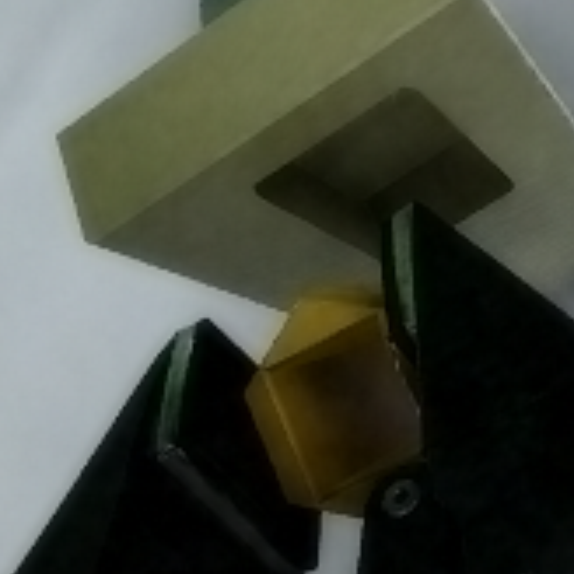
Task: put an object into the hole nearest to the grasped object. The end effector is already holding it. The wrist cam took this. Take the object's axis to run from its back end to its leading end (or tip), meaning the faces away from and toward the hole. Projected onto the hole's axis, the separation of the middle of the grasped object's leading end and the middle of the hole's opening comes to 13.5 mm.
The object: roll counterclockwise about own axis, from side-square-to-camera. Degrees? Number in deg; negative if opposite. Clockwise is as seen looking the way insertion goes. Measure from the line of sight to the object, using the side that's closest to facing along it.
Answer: 19
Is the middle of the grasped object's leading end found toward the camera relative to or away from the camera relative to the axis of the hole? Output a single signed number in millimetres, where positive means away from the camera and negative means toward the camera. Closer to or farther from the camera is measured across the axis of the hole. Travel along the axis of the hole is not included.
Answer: -4.0
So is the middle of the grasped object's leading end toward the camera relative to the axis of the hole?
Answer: Yes
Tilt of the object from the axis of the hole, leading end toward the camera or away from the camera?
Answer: Toward
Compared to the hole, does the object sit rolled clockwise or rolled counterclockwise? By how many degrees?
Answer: Counterclockwise, 2°
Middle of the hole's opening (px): x=397, y=188
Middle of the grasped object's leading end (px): x=362, y=284
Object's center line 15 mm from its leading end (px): x=408, y=382
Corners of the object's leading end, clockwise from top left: x=276, y=302, x=314, y=282, x=426, y=270, x=397, y=285
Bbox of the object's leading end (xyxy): [276, 270, 426, 302]
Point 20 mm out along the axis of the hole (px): x=453, y=299
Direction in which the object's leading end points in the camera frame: [-0.41, -0.86, 0.31]
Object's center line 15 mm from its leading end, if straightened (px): x=405, y=379
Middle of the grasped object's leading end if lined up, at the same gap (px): x=434, y=261
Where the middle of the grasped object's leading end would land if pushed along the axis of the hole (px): x=328, y=208
